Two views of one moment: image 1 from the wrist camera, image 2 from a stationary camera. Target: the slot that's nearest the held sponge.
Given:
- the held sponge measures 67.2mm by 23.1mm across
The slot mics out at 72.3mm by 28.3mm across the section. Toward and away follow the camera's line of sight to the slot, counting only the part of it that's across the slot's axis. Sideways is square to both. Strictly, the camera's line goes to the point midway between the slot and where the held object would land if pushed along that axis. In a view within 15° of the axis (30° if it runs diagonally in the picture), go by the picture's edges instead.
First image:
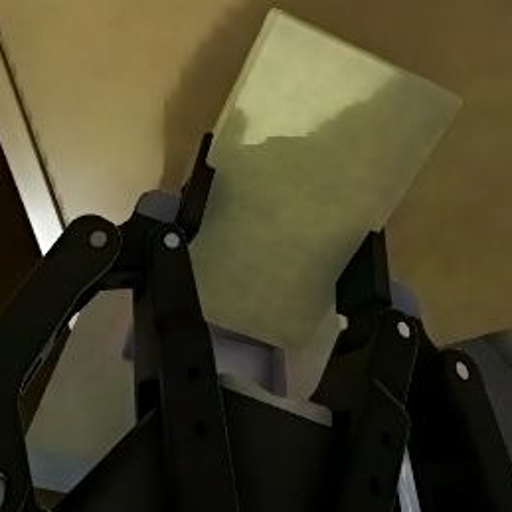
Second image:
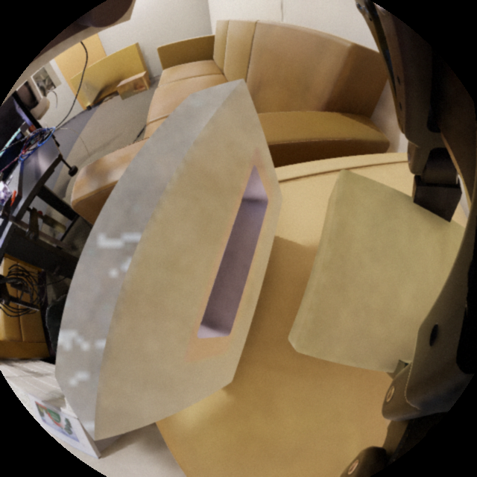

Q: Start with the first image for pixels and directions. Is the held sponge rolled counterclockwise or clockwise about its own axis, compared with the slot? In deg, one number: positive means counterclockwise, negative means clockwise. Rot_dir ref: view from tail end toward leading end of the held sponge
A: 0

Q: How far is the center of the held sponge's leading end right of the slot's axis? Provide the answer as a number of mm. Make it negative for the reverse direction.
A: -2.2

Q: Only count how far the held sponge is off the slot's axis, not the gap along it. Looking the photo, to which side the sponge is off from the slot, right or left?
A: Left
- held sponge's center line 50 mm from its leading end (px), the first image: (278,206)
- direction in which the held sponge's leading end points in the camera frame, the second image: [-0.91, -0.30, 0.29]
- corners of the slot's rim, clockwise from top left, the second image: (254,162), (268,200), (229,335), (195,338)
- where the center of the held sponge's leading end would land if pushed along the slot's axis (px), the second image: (242,242)
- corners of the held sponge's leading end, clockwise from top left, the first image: (151,258), (291,309), (301,357), (139,300)

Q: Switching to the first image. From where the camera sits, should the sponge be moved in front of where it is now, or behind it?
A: behind

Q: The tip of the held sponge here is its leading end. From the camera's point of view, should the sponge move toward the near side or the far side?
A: Toward the far side.
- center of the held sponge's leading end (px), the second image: (320,253)
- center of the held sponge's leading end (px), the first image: (223,305)

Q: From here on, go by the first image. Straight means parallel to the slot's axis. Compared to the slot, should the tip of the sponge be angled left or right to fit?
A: Right.

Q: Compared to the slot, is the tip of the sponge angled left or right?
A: Left.

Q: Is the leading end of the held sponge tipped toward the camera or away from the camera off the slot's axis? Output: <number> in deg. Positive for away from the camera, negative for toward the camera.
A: -13

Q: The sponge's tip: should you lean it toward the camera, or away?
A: away
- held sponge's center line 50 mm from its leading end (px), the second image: (421,288)

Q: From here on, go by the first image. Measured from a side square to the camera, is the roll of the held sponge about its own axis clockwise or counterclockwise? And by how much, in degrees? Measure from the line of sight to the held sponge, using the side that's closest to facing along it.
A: counterclockwise, 22°
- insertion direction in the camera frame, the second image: [-0.90, -0.12, 0.43]
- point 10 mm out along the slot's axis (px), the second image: (265,255)
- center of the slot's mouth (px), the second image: (242,251)
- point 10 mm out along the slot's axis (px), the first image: (216,331)
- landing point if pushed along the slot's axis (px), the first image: (201,348)
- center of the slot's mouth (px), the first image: (209,344)
